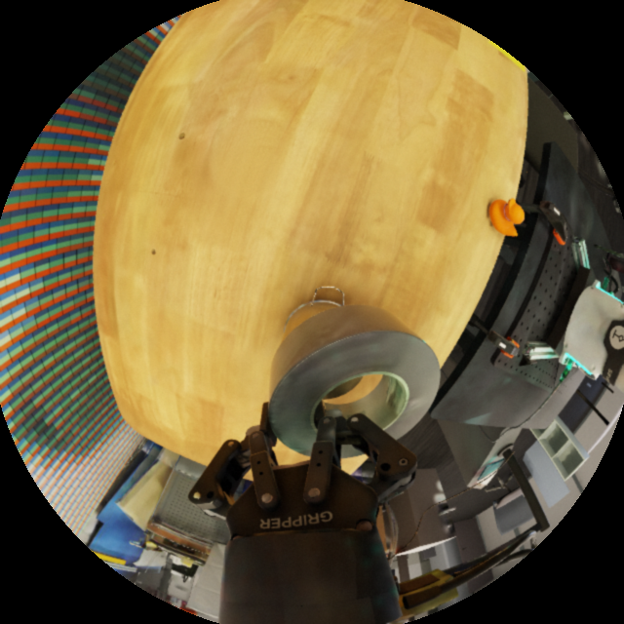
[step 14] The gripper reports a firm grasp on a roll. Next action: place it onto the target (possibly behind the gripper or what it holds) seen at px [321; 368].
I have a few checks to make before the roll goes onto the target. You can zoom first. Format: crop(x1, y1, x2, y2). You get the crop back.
crop(250, 270, 470, 490)
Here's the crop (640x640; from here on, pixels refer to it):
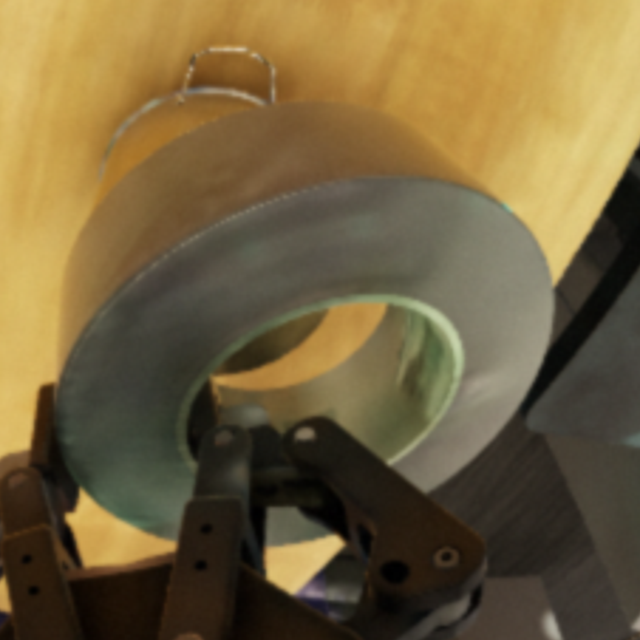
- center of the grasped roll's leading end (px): x=283, y=307
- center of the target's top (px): x=208, y=285
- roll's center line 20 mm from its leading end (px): x=300, y=348
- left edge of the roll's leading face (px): x=63, y=343
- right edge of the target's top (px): x=339, y=273
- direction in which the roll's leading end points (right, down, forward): [-0.12, -0.38, 0.92]
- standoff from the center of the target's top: 16.2 mm
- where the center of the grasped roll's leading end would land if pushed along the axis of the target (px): x=278, y=277
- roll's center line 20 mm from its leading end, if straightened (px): x=289, y=348

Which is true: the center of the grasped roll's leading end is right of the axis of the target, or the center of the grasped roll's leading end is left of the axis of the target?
right

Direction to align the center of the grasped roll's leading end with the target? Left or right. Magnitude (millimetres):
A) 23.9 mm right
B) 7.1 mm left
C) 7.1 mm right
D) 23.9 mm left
D

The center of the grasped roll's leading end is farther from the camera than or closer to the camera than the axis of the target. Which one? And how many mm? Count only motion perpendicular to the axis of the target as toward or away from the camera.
0.7 mm closer

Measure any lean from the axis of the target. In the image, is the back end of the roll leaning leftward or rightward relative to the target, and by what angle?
Rightward, 9°

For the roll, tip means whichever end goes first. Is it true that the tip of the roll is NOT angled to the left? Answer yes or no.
no
